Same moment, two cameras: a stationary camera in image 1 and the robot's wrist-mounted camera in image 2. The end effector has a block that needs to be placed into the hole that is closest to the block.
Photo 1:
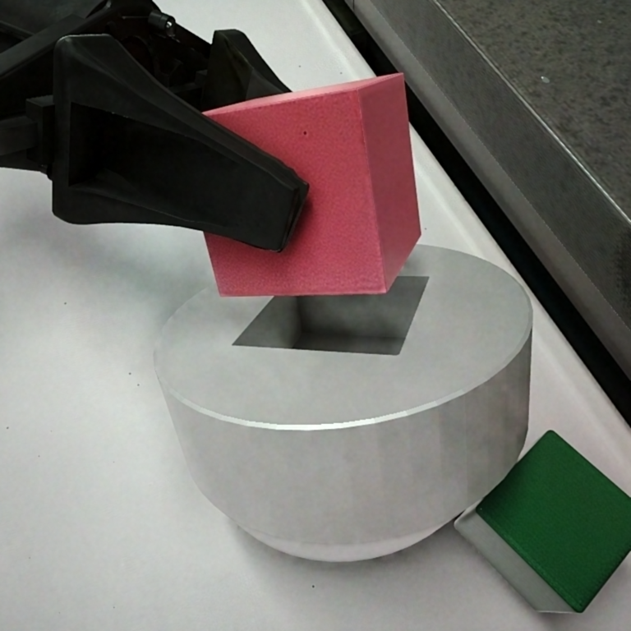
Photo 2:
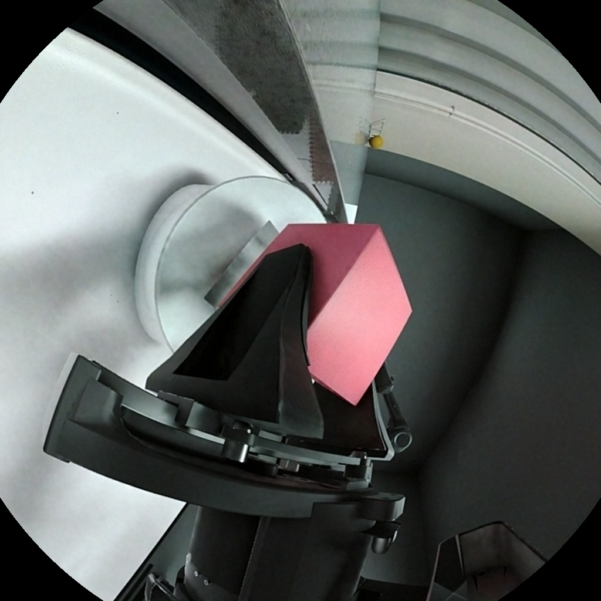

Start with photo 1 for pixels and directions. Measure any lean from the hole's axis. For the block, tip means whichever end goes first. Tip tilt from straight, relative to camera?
3.9° toward the camera.
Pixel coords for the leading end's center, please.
(327, 264)
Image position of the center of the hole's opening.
(336, 308)
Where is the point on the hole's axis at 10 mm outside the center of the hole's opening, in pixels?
(333, 285)
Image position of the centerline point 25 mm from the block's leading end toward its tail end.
(316, 198)
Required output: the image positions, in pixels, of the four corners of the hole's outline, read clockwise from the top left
(292, 275), (430, 276), (398, 356), (230, 345)
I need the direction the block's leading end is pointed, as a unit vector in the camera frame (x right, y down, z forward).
[0.17, 0.90, 0.39]
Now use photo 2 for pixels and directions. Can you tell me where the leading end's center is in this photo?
(285, 295)
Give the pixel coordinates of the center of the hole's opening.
(267, 288)
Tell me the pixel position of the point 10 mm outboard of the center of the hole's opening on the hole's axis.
(276, 291)
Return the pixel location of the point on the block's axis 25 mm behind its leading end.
(313, 305)
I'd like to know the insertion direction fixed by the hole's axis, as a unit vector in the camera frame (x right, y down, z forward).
[-0.68, -0.22, 0.70]
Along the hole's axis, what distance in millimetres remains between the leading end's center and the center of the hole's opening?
18.8 mm
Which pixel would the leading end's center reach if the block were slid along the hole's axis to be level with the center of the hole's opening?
(266, 289)
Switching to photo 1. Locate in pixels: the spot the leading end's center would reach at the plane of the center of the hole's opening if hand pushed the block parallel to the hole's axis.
(333, 309)
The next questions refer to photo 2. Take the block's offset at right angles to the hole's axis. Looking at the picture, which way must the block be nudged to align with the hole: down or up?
Up
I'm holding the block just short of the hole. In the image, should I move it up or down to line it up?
up
